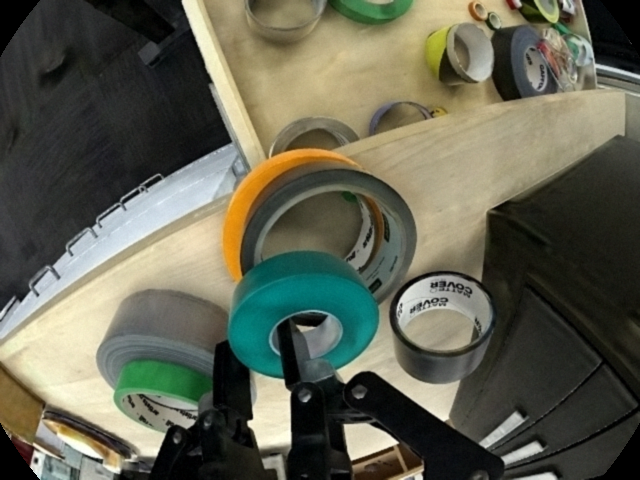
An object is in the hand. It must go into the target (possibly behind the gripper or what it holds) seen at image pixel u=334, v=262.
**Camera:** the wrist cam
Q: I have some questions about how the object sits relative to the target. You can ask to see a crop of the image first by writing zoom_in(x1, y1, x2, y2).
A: zoom_in(90, 100, 470, 480)
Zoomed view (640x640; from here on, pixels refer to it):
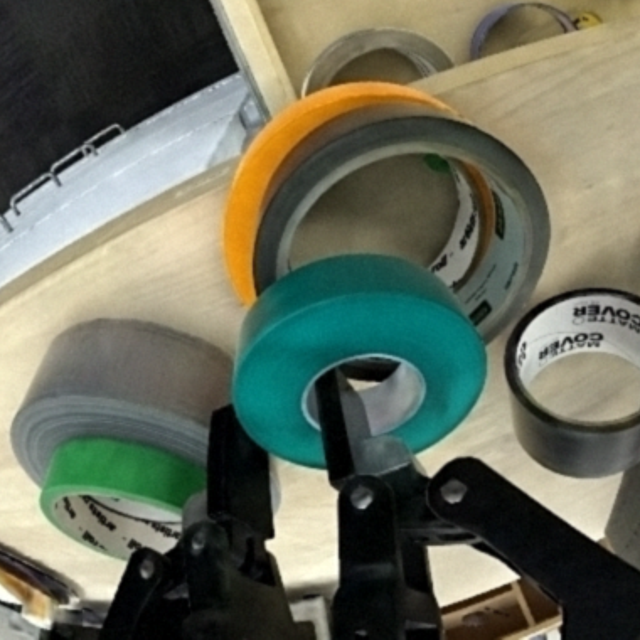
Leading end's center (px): (354, 354)
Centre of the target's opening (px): (411, 273)
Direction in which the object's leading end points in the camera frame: [-0.21, -0.43, 0.88]
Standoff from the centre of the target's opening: 7.0 mm
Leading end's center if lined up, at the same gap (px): (418, 286)
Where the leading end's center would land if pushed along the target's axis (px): (350, 340)
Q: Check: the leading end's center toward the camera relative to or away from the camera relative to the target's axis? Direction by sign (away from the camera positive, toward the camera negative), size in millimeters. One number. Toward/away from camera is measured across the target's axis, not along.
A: 18.0
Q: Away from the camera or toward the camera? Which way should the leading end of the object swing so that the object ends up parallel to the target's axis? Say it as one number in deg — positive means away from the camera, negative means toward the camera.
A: -2
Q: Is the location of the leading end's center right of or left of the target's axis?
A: Left
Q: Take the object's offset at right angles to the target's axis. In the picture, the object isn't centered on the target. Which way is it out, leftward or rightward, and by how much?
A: Leftward, 24.8 mm
